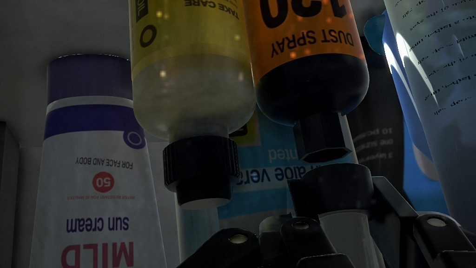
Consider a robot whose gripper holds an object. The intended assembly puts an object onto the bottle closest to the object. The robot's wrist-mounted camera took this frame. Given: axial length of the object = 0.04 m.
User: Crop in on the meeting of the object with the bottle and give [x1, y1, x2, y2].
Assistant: [220, 68, 420, 268]
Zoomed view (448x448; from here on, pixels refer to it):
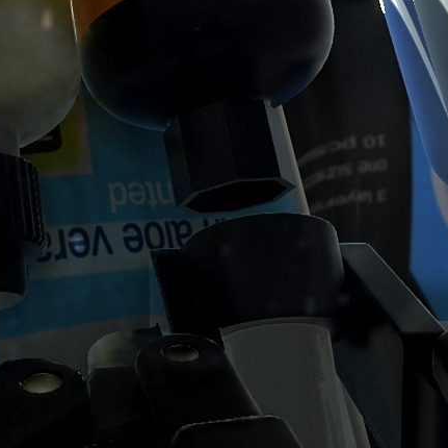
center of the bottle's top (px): (235, 197)
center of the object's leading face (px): (257, 240)
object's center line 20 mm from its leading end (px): (275, 356)
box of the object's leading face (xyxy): [181, 210, 335, 266]
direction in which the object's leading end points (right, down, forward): [-0.04, -0.89, 0.46]
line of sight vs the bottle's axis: 74 degrees
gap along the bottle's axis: 8 mm
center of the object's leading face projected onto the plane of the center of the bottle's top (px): (247, 195)
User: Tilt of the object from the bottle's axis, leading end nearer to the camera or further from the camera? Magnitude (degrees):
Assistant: 7 degrees further
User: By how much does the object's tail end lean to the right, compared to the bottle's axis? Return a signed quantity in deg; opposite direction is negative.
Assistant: -3
